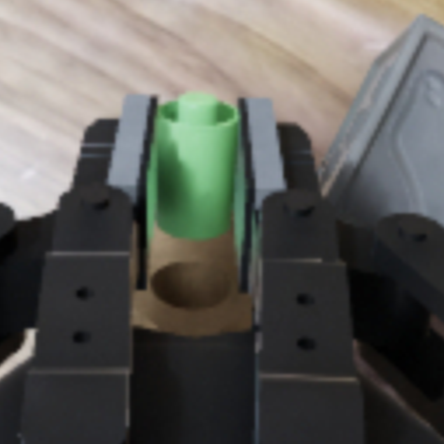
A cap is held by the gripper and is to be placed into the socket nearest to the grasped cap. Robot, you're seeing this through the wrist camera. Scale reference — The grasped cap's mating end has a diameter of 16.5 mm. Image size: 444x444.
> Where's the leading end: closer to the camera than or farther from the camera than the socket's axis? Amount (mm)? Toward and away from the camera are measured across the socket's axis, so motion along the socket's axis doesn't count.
1.6 mm closer

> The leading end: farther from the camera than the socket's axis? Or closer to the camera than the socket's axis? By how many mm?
1.6 mm closer

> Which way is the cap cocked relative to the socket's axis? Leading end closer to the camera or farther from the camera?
Closer

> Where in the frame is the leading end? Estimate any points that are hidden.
[193, 223]

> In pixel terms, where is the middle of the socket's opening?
[191, 284]

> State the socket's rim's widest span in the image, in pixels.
81

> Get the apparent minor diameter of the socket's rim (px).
49

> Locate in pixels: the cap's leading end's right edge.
[231, 224]

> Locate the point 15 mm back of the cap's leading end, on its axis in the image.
[196, 154]

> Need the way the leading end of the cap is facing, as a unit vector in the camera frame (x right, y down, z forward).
[-0.03, 0.89, 0.46]

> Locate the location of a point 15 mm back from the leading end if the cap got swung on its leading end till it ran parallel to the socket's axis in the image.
[197, 159]

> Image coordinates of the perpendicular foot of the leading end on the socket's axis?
[194, 218]

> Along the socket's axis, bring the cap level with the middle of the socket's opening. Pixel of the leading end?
[189, 288]

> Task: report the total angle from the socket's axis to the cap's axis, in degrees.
7.3
